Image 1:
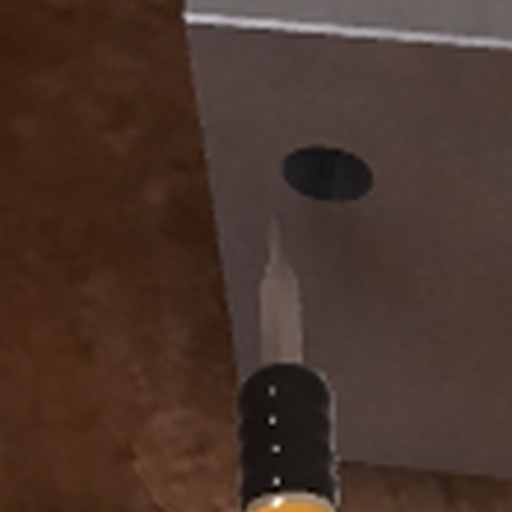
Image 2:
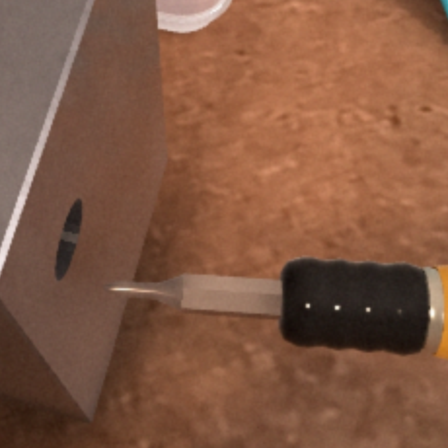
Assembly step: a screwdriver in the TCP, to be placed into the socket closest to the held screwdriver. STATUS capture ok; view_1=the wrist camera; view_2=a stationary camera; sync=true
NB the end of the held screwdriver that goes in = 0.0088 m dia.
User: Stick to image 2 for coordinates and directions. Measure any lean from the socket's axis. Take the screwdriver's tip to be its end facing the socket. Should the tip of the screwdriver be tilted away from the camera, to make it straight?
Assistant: Yes
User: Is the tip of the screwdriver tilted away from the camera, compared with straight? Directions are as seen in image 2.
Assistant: No
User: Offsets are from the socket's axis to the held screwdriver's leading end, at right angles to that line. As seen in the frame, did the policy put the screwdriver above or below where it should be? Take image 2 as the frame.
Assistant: Below
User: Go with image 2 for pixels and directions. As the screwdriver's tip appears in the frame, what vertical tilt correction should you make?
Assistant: Tip tilted up
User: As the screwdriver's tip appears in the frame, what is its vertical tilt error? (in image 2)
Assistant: Tip tilted down
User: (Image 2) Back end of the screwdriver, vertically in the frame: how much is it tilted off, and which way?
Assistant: 11°, up
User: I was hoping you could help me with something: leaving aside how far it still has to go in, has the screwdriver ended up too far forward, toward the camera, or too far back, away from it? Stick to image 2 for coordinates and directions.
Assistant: forward
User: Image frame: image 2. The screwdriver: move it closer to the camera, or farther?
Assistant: Farther
